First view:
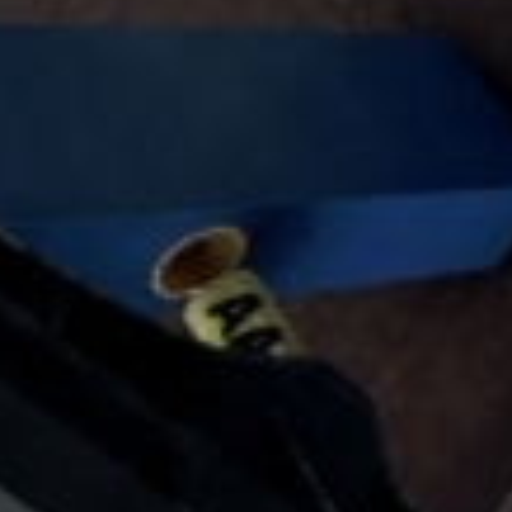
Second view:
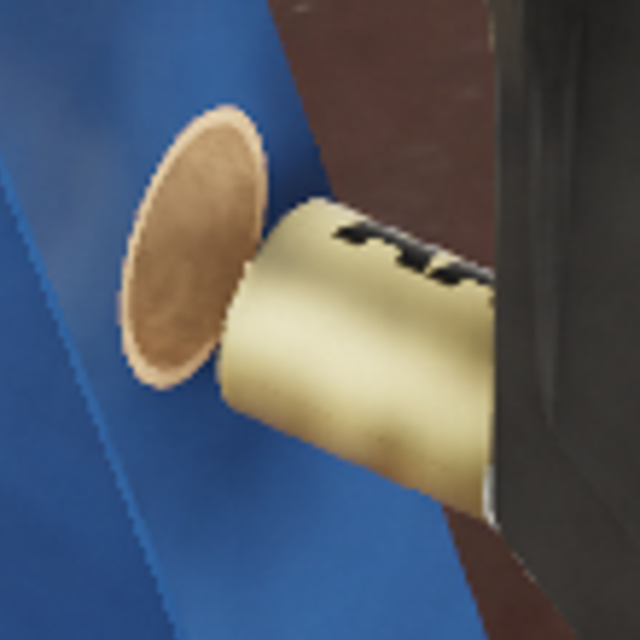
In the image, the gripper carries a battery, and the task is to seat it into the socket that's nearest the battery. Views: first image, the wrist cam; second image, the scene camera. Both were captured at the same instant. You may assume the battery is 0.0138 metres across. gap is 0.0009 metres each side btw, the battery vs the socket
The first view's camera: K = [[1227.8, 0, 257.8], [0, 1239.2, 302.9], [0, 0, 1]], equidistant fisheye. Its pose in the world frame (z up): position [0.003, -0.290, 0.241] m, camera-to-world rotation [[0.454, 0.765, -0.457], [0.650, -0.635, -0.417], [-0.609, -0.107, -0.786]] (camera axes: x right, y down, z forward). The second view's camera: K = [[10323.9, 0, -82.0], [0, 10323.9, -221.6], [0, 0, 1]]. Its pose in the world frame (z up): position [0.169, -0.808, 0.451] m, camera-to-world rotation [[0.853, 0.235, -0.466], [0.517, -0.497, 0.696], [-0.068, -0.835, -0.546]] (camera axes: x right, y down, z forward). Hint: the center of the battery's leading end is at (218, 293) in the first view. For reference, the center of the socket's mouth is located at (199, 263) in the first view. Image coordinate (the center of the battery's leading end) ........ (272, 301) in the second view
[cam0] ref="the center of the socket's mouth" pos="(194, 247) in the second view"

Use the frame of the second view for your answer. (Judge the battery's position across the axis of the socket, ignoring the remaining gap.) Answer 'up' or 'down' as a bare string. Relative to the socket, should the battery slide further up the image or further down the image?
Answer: up
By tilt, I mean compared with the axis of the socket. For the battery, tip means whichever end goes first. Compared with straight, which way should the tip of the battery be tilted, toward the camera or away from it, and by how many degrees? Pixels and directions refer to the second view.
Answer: Away from the camera, 4°
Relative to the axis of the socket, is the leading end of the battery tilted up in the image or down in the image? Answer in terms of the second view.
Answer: Up
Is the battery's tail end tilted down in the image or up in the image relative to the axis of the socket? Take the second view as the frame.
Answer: Down
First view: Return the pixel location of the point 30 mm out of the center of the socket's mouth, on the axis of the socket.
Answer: (281, 407)
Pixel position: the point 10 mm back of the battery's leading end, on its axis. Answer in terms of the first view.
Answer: (249, 341)
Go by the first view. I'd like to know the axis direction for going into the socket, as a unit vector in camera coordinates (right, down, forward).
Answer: [-0.45, -0.76, 0.46]
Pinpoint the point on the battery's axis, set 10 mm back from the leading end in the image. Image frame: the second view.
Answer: (415, 364)
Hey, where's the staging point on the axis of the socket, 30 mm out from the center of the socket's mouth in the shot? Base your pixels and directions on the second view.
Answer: (632, 377)
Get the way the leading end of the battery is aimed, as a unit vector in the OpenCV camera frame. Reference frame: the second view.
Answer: [-0.84, -0.36, 0.40]
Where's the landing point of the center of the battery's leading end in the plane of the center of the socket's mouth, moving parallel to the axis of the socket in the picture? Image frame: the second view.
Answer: (189, 276)
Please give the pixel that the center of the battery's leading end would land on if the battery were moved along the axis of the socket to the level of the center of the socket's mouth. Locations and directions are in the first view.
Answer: (203, 267)
